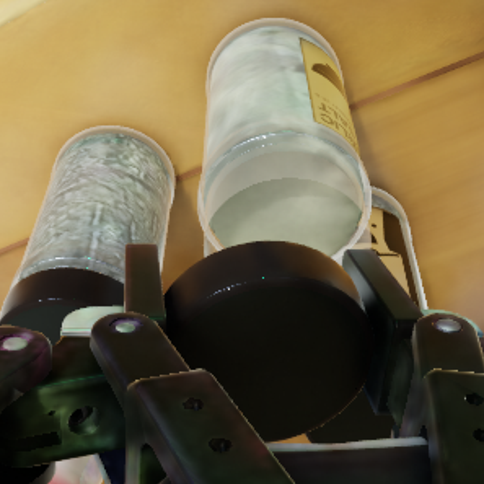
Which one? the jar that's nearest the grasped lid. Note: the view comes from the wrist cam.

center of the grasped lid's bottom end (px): [258, 329]
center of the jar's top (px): [285, 214]
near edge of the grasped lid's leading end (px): [252, 240]
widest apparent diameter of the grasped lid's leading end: 211 px
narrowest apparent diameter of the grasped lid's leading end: 161 px
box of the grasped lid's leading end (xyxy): [152, 240, 361, 404]
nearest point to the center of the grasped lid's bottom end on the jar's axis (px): [291, 325]
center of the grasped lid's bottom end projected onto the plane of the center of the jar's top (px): [257, 218]
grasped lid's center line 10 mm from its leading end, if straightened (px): [258, 364]
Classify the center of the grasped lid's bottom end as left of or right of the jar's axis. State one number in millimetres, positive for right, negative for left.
-7
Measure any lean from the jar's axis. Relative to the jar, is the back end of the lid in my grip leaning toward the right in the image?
Yes
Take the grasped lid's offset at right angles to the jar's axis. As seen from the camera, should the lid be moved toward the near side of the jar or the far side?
near
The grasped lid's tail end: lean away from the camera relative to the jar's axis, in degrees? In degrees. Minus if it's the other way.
-6
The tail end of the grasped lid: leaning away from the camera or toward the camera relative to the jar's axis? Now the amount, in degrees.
toward, 6 degrees
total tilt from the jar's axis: 10 degrees
